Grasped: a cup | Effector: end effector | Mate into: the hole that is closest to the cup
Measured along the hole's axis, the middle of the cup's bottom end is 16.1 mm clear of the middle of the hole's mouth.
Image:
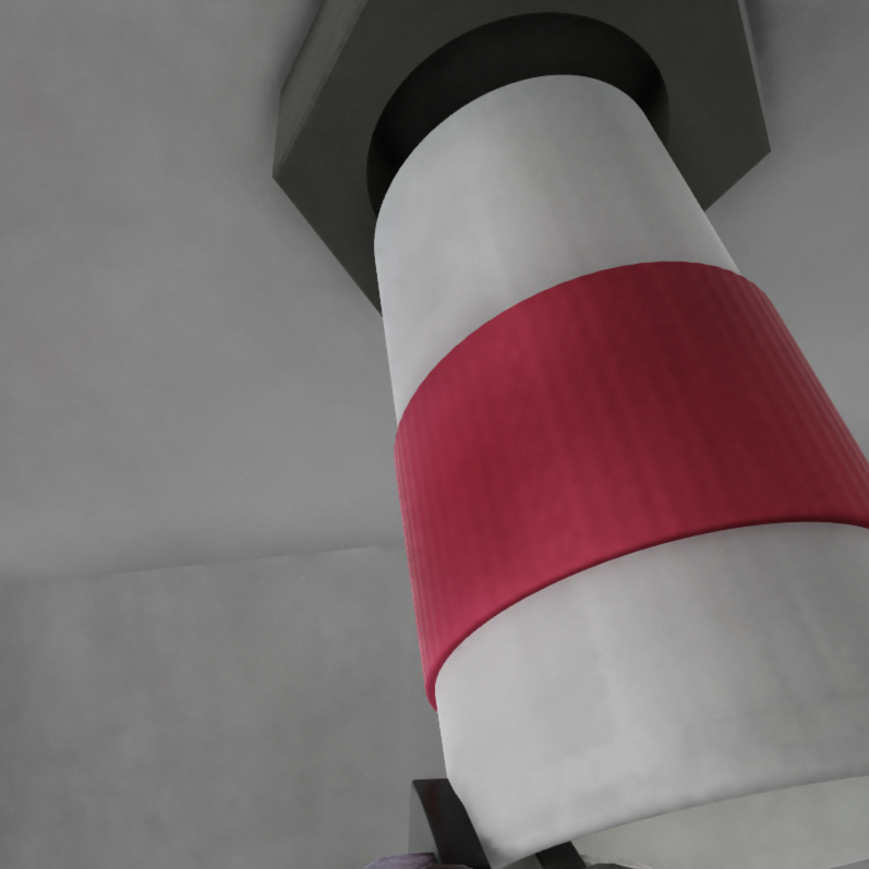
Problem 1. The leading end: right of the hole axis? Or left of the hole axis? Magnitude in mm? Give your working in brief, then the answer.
Leading end at (510, 217), hole at (511, 166)
Gap along the axis ≈ 16.1 mm
Pushed straight in, it lands at (509, 168)
Its miss has a component of 2.3 px left
Scale that way ≈ 4.21 px/mm
Offset = 2.3 / 4.21 = 0.5 mm
=> Left, 0.5 mm
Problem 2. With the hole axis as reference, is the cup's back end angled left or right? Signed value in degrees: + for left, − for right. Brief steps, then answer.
Leading end at (510, 217)
50 mm back along its center line: (560, 371)
If it were straight, that would be at (512, 384)
The difference has a component of 48.3 px right
At about 4.7 px/mm, that's 48.3 / 4.7 = 10.3 mm
Its back end leans asin(10.3 / 50) = 12° that way, so its leading end points left
=> -12
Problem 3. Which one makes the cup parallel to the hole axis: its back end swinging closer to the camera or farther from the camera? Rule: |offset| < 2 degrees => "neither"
neither
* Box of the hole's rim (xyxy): [366, 12, 670, 278]
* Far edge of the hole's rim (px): (513, 277)
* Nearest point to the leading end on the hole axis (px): (512, 214)
